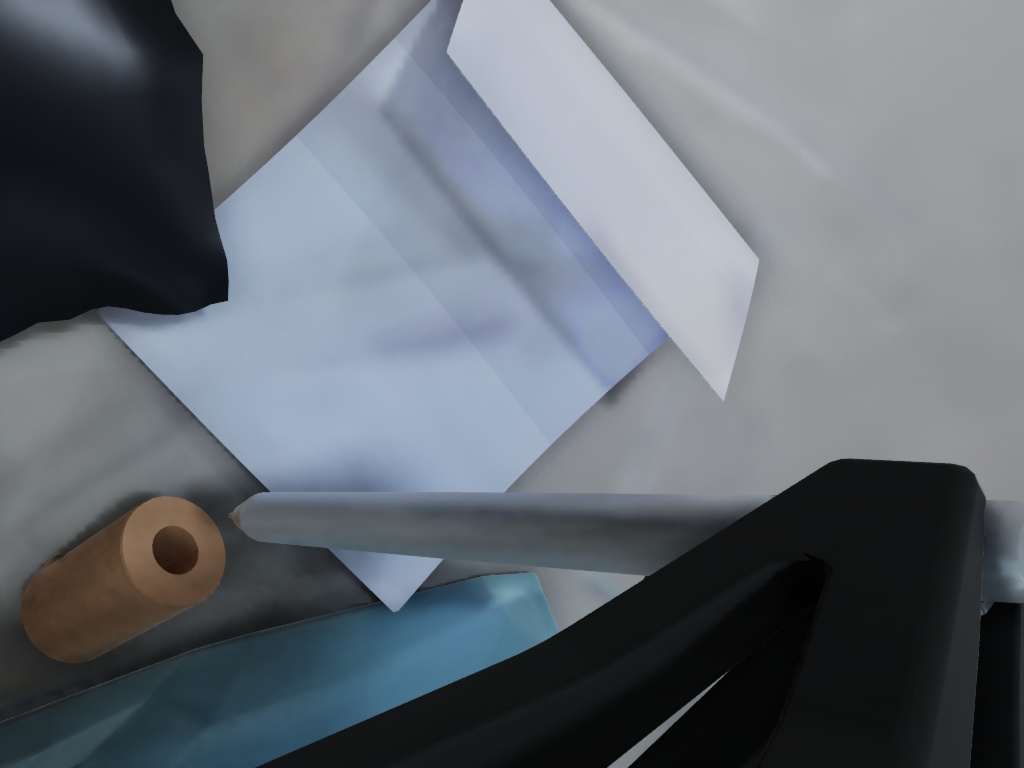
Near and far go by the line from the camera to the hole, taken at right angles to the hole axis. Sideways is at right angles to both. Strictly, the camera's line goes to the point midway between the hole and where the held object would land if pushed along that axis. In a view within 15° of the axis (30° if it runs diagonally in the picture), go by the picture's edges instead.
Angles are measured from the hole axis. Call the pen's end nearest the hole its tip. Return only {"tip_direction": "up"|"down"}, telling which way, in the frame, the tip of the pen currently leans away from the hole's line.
{"tip_direction": "up"}
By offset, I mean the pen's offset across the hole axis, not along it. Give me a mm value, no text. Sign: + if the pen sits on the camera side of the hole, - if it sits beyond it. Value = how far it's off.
7.9
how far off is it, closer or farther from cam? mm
closer, 7.9 mm
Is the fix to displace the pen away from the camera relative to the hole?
Yes
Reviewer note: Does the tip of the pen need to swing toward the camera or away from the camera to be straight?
The tip needs to swing 15° toward the camera.
